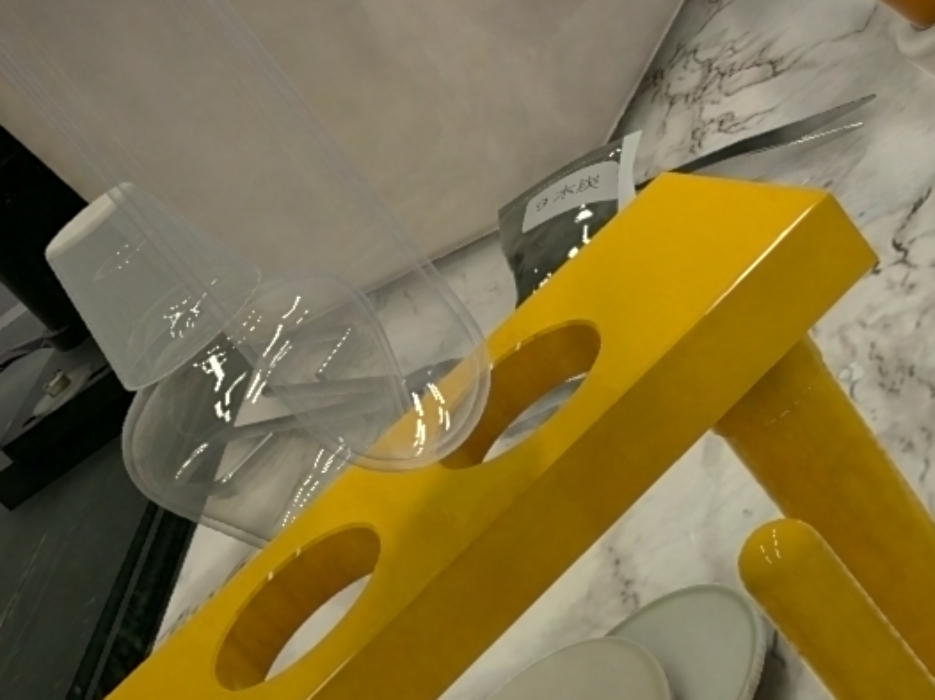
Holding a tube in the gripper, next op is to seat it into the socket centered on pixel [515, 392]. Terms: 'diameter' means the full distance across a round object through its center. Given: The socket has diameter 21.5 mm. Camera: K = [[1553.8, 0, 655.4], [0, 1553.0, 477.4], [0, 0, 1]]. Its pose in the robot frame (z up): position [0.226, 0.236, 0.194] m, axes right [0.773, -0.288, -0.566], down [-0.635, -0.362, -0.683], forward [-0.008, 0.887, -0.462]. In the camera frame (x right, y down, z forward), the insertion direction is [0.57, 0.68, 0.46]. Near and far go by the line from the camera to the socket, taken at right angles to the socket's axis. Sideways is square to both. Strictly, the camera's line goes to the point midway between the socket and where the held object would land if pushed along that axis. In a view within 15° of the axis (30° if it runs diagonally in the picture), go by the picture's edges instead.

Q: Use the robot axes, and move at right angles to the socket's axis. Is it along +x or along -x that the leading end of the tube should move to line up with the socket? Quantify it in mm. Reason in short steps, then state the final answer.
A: Move right ≈ 8.7 mm, along [1.00, 0.07, 0.00]
Move farther from the camera ≈ 10.1 mm, along [-0.07, 1.00, 0.00]
x: 8.7 × 1.0 + 10.1 × -0.07 = 8.0 mm
=> +x, 8.0 mm
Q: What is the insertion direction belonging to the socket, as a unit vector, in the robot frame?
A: [0.00, 0.00, -1.00]
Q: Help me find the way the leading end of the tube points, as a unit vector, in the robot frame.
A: [-0.04, -0.15, -0.99]
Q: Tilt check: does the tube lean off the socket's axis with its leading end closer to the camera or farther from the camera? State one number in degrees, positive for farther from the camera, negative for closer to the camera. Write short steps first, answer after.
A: If it were straight, the tube would be seen about 68° from end-on
It's seen about 76° from end-on
Its upper end leans 76 - 68 = 8° farther from the camera, so its leading end points closer to the camera
=> -8
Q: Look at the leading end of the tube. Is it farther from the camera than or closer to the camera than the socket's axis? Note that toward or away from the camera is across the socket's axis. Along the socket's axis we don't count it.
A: Closer
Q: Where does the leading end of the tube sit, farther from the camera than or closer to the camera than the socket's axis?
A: Closer
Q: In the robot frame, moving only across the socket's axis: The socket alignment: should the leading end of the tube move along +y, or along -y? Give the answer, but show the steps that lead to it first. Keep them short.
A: Move right ≈ 8.7 mm, along [1.00, 0.07, 0.00]
Move farther from the camera ≈ 10.1 mm, along [-0.07, 1.00, 0.00]
y: 8.7 × 0.07 + 10.1 × 1.0 = 10.7 mm
=> +y
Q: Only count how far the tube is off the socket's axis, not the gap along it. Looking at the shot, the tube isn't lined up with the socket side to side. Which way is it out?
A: Left
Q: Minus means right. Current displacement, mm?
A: 8.7 mm
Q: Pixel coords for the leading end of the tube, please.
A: (451, 448)
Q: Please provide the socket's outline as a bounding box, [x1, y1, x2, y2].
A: [435, 322, 599, 466]
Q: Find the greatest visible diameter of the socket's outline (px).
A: 206 px
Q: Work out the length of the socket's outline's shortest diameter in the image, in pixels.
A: 77 px
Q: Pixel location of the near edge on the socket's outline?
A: (544, 422)
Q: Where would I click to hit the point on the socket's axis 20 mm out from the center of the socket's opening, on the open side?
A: (395, 253)
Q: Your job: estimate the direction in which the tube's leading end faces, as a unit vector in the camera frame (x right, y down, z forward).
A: [0.57, 0.75, 0.33]
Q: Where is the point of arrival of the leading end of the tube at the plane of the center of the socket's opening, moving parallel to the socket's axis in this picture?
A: (476, 475)
